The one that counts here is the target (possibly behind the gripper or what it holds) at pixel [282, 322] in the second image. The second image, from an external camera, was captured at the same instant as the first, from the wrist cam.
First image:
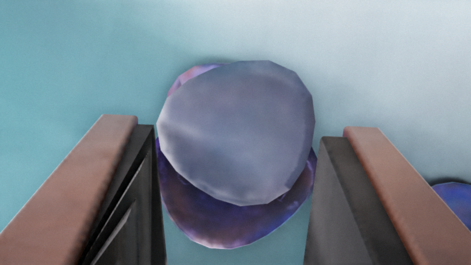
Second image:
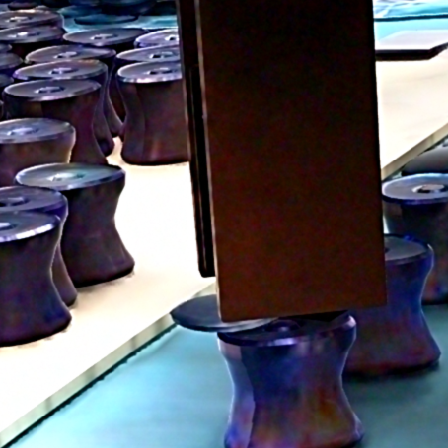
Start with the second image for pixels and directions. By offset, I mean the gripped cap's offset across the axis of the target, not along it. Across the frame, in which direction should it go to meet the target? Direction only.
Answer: right

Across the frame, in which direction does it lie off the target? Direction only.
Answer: left

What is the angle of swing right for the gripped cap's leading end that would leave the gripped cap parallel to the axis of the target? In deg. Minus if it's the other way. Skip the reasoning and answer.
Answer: -2

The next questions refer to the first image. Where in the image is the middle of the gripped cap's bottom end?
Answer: (239, 132)

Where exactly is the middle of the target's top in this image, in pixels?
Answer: (231, 181)

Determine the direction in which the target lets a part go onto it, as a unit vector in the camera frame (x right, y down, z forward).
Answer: [-0.02, -0.41, 0.91]

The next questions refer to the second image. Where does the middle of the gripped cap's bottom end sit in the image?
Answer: (230, 315)

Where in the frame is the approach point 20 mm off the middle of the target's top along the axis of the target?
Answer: (274, 204)

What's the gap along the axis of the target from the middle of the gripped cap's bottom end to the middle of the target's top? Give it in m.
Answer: 0.0019 m

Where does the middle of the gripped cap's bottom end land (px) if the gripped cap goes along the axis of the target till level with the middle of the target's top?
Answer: (231, 326)

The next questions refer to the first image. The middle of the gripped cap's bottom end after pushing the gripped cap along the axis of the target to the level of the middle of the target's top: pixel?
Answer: (239, 126)

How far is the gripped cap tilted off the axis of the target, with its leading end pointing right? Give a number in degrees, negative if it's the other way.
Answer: 0

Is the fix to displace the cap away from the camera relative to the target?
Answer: Yes

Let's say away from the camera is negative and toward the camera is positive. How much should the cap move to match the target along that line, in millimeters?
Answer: -8.3 mm
